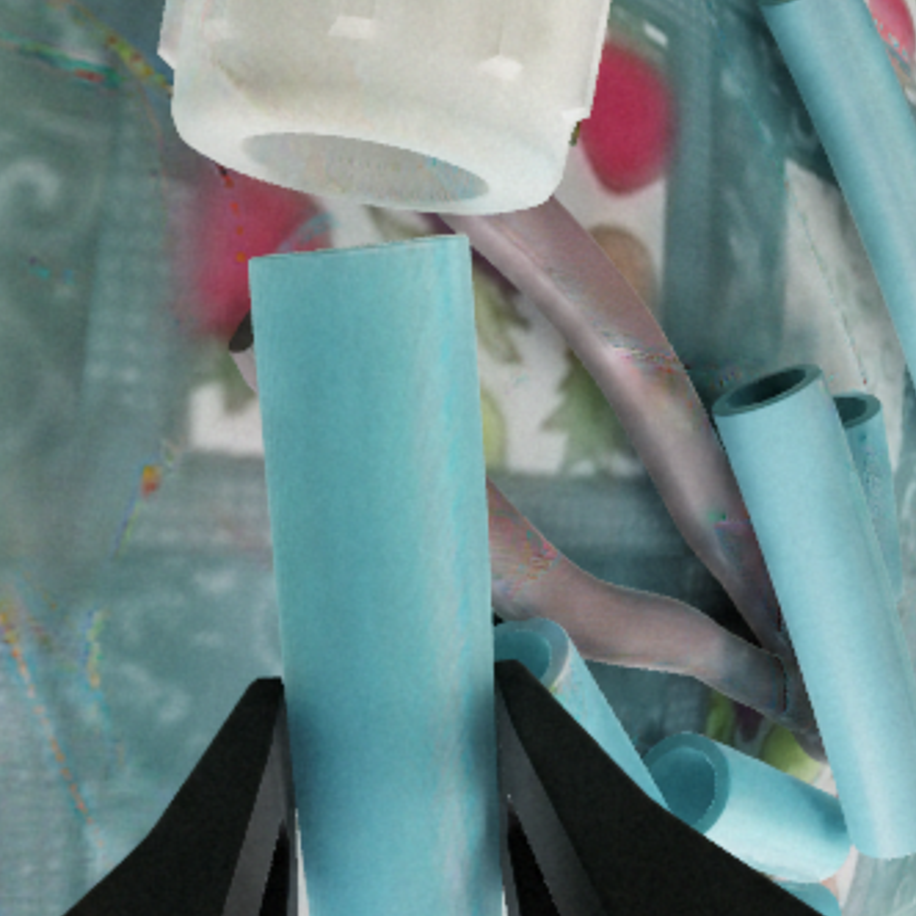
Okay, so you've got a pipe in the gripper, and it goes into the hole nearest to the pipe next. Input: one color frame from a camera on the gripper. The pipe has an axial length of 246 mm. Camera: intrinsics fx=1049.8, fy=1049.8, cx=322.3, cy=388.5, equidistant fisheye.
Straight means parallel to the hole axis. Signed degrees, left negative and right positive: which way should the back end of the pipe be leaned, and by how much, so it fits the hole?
-14°
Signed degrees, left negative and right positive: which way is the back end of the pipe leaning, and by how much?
+14°
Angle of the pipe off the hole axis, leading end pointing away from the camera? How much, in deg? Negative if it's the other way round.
-7
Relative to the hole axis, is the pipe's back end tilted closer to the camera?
No
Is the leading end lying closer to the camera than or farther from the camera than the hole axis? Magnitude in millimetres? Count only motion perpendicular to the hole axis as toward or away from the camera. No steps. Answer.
6.2 mm farther
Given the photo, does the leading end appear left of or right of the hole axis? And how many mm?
0.5 mm right
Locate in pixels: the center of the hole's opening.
(363, 170)
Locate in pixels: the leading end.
(357, 239)
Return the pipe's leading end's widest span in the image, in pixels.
221
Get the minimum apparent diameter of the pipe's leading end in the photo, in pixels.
8
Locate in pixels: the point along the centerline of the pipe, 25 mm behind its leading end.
(376, 499)
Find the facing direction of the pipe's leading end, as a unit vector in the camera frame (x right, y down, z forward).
[-0.08, -0.99, -0.11]
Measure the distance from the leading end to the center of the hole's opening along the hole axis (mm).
5.3
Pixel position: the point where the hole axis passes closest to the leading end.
(353, 227)
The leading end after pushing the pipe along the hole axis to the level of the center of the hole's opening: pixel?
(366, 185)
